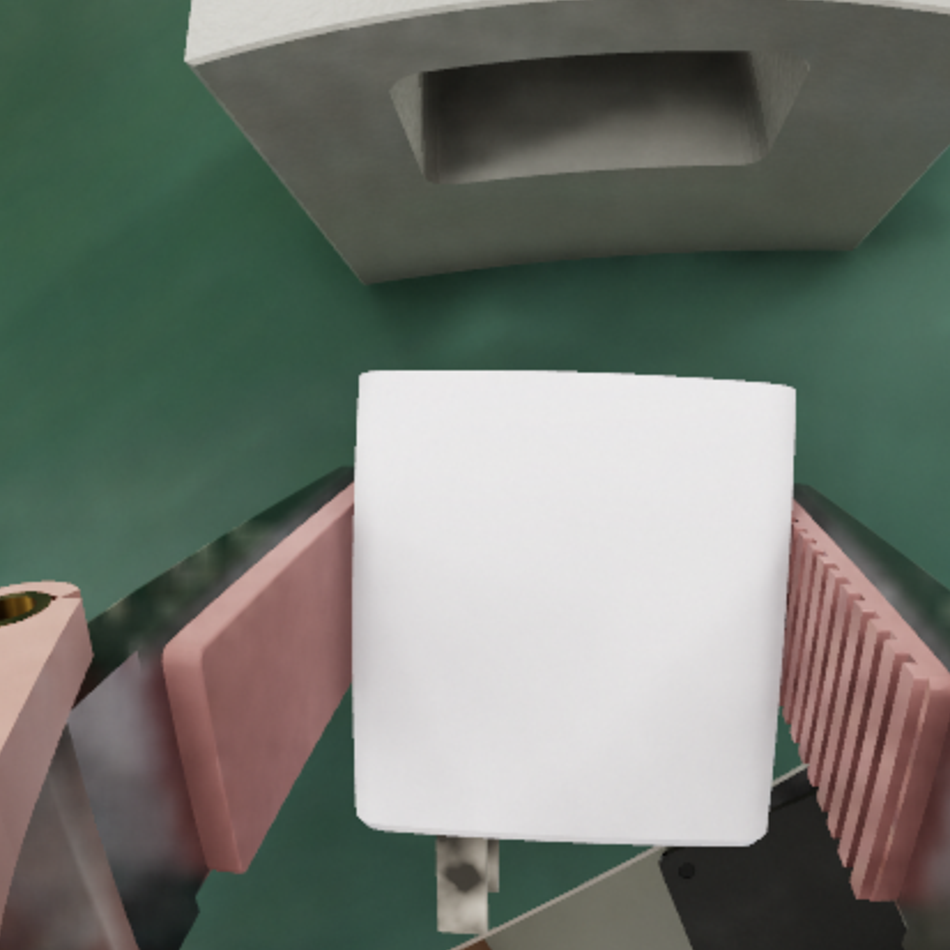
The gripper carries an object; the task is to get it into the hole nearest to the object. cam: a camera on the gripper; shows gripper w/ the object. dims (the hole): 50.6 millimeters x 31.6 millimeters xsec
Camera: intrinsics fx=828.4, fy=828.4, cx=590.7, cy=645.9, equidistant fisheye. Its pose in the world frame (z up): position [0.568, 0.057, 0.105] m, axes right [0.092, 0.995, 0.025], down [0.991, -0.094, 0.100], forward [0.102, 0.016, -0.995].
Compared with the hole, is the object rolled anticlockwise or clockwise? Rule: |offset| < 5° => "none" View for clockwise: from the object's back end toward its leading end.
none
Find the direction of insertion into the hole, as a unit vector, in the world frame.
[-1.00, 0.00, 0.00]
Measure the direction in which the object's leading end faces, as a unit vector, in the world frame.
[-0.99, 0.13, 0.05]
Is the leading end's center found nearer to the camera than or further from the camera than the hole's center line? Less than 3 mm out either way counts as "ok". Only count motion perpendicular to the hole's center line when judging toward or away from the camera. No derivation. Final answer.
ok
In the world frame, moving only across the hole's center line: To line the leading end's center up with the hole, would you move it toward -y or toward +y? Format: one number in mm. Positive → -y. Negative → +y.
-6.2
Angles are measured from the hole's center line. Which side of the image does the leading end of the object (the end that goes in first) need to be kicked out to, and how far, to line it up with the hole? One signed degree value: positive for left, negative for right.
8°
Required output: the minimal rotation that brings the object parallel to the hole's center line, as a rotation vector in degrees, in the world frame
[0, -3, 7]
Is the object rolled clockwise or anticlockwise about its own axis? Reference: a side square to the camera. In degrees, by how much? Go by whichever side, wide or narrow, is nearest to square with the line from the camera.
anticlockwise, 2°
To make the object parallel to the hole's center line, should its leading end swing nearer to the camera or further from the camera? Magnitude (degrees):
further, 2°
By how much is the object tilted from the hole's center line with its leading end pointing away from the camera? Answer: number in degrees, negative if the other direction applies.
-2
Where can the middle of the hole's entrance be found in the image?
(600, 118)
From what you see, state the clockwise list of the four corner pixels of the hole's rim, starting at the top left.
(383, 78), (817, 54), (763, 165), (428, 188)
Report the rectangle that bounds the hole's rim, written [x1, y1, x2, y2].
[383, 54, 817, 188]
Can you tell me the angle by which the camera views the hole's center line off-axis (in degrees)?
60°
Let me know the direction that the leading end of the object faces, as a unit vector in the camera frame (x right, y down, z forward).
[0.04, -0.99, -0.15]
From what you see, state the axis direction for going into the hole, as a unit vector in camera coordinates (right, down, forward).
[-0.09, -0.99, -0.10]
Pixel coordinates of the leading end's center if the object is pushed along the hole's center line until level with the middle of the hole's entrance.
(552, 120)
